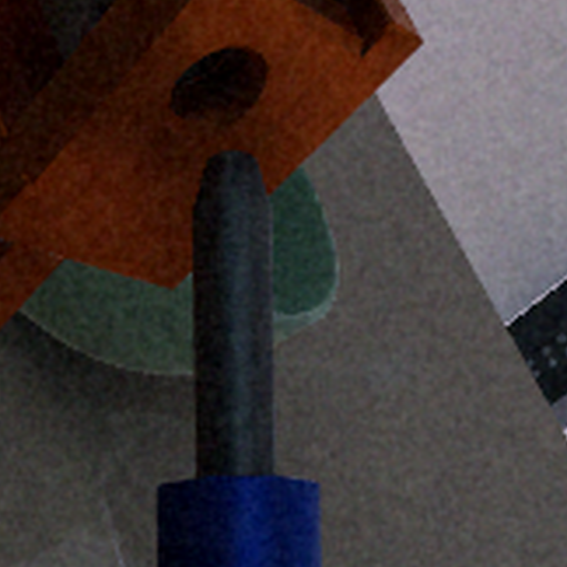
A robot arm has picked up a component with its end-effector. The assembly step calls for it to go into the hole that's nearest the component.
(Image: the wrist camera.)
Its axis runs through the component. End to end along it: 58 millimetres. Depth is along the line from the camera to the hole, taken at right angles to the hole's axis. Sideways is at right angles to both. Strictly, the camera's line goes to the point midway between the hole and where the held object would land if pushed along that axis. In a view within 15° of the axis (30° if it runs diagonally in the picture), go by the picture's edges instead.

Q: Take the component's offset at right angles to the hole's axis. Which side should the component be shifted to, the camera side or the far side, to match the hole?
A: The camera side, 3.6 mm.
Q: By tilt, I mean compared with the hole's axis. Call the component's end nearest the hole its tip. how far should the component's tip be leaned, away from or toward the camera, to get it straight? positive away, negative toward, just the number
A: +9°
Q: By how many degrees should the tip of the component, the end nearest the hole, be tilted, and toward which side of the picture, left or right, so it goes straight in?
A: 25° to the left
